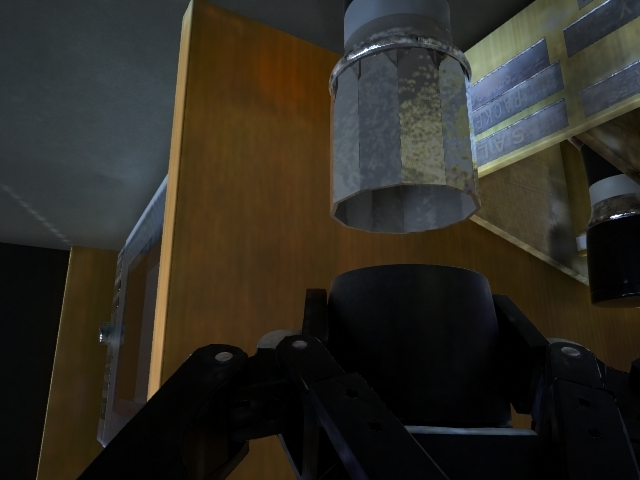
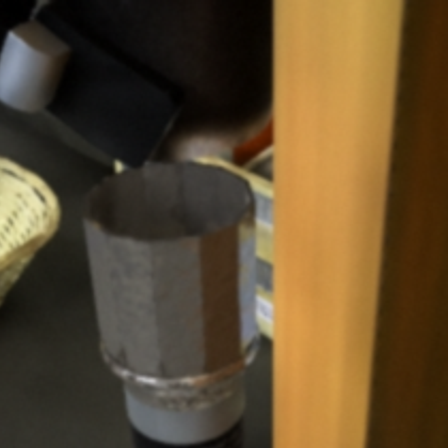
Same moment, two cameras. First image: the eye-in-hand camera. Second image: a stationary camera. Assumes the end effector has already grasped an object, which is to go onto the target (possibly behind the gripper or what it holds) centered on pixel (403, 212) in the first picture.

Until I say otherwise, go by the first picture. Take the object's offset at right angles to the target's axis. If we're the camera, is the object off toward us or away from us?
away from us
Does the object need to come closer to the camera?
Yes.
